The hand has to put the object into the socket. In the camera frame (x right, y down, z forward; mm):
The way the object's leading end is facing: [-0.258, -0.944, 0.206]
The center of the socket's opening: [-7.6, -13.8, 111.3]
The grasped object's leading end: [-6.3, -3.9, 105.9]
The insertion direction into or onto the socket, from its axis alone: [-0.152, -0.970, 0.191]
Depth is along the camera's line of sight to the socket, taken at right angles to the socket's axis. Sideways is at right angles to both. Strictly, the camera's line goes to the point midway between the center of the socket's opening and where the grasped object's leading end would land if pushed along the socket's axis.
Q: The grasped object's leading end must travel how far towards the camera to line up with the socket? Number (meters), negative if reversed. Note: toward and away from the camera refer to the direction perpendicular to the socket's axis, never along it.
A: -0.003

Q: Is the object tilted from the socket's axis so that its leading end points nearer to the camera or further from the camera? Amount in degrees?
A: Further, 1 degree

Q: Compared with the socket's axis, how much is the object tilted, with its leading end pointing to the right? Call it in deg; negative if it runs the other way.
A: -6
